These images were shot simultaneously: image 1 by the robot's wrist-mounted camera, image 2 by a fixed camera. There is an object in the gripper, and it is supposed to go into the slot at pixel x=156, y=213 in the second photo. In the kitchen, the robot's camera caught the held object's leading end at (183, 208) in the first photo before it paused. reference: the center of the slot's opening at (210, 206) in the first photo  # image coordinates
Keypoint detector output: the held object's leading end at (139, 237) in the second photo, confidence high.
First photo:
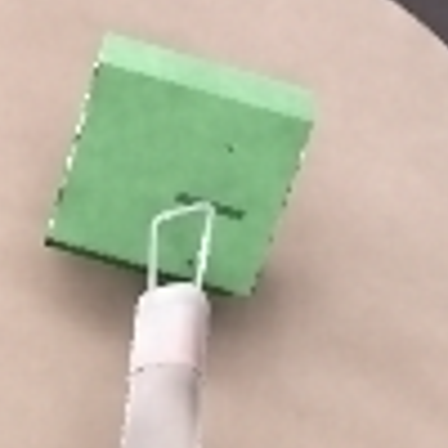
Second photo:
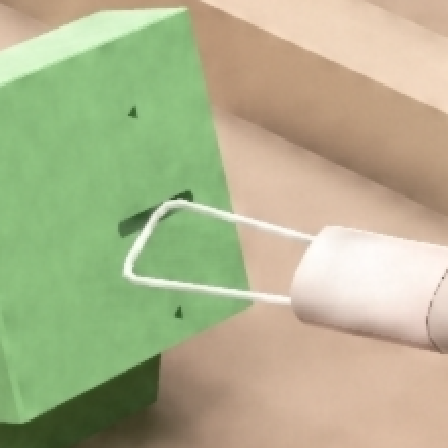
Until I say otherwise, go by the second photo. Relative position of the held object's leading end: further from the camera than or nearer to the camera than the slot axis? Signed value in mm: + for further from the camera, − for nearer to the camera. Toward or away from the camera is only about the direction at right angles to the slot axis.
-4.2
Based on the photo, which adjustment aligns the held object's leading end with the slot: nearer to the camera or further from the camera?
further
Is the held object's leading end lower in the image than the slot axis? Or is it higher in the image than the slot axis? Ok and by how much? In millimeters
2.9 mm lower
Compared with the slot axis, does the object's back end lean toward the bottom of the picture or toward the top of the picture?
down
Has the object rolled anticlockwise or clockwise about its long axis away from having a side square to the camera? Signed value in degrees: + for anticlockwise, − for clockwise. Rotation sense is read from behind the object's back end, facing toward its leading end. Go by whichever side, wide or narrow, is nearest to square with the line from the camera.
-28
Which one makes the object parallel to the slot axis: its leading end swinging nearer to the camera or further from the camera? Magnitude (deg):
5° further
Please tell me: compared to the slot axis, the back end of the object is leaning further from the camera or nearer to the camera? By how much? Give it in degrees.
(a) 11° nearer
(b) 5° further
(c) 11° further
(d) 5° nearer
b
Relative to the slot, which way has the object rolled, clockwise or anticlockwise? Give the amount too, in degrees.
36° anticlockwise
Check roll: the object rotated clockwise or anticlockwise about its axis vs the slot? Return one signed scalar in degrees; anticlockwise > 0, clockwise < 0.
+36
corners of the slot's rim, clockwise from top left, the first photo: (177, 192), (246, 211), (242, 221), (174, 201)
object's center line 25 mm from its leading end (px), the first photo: (175, 292)
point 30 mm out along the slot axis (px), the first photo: (207, 285)
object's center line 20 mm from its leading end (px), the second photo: (265, 263)
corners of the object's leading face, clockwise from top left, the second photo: (159, 198), (162, 203), (119, 276), (116, 272)
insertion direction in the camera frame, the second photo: [-0.74, 0.03, 0.67]
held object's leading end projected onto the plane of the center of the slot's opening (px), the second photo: (131, 237)
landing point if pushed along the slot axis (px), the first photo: (183, 205)
